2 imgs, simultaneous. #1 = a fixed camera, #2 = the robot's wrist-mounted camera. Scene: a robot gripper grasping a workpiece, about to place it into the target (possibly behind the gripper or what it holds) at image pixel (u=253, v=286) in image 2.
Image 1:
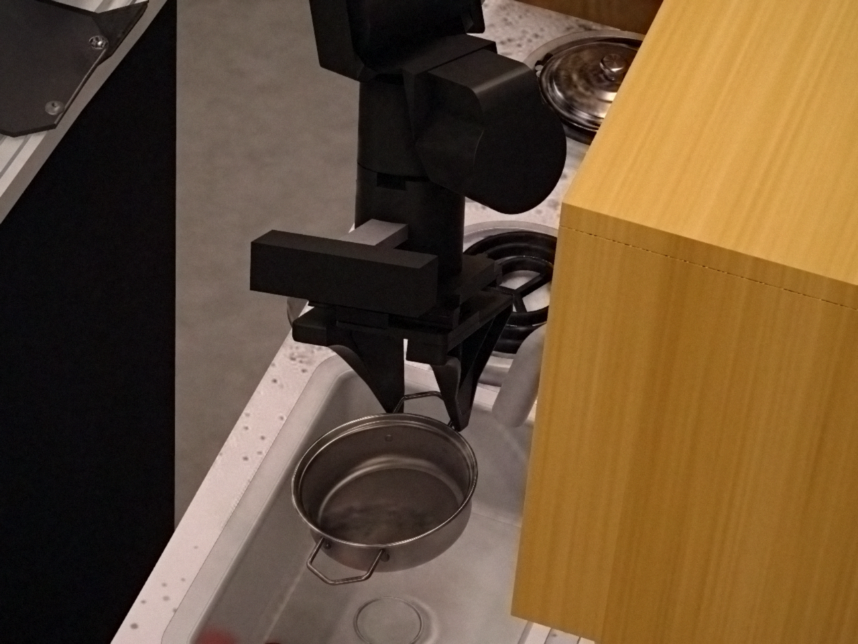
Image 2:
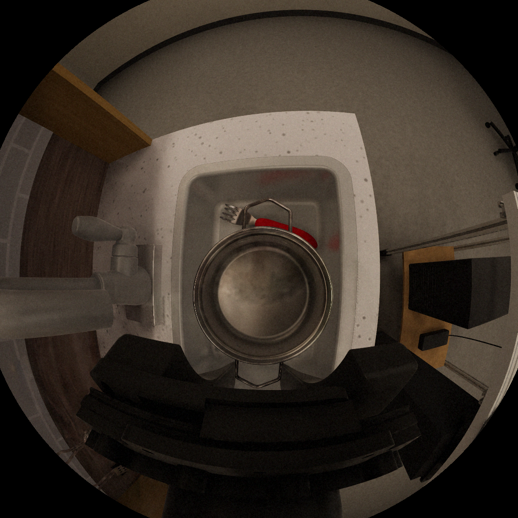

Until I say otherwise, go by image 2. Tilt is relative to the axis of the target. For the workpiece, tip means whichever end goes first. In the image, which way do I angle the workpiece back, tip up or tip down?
Tip up
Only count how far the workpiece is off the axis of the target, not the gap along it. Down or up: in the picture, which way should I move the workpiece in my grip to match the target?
up
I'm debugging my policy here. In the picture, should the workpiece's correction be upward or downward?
Upward
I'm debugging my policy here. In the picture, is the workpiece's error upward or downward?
Downward
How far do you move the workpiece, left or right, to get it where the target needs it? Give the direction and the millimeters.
10.3 mm left
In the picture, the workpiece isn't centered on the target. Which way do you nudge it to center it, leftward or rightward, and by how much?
Leftward, 10.3 mm
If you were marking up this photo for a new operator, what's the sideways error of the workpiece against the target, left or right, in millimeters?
Right, 10.3 mm
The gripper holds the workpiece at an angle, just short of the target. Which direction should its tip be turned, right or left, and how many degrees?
Right, 10 degrees
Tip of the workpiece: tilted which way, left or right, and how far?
10° to the left
